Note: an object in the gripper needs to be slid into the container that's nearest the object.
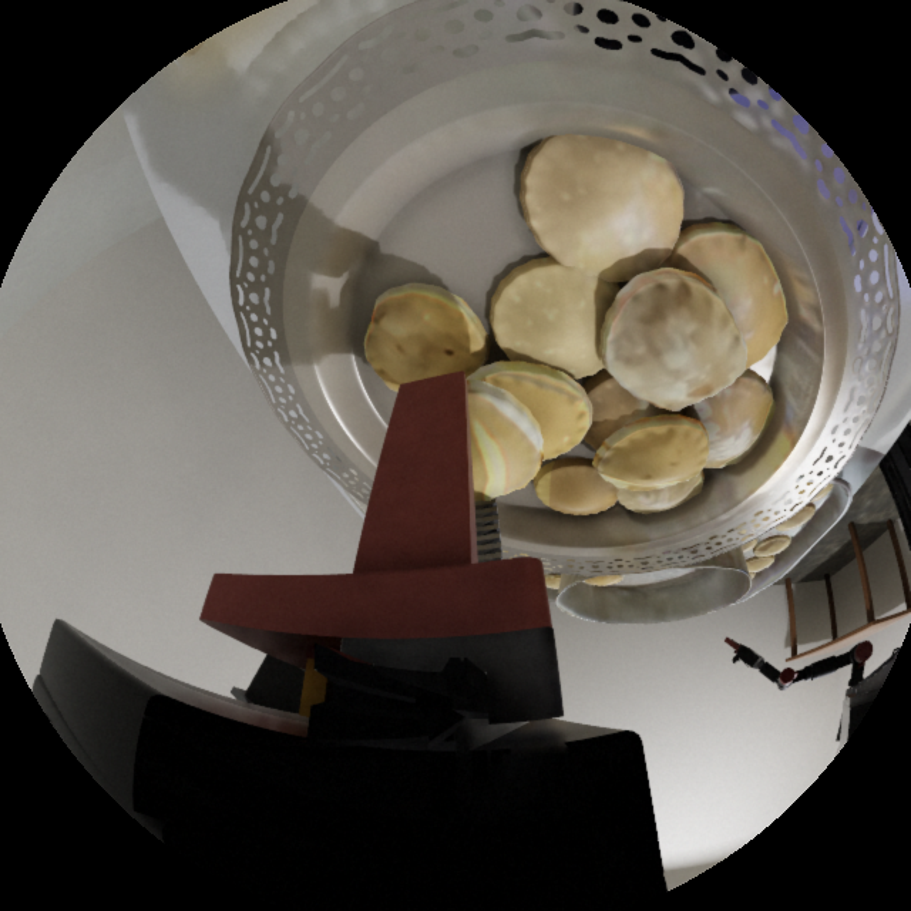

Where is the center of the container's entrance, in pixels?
[542, 422]
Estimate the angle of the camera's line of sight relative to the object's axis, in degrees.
45.9°
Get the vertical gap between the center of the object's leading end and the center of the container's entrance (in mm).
20.3 mm
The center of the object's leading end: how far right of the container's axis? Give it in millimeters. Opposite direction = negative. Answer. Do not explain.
-23.0
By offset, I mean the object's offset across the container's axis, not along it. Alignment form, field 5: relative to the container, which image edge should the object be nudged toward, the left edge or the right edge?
Right edge
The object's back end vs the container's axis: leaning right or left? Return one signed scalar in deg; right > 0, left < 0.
4.4
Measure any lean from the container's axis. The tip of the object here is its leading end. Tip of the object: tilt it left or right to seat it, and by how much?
Right by 4.4°
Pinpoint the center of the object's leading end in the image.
[472, 448]
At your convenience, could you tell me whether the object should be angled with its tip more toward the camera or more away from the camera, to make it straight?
Toward
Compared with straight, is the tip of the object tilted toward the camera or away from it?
The tip is tilted 4.8° away from the camera.
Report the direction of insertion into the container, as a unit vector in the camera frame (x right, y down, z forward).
[0.25, -0.76, 0.60]
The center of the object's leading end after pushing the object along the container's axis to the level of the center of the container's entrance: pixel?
[484, 409]
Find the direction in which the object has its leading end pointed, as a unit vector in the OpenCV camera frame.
[0.18, -0.72, 0.67]
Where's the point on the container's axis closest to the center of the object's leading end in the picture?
[537, 462]
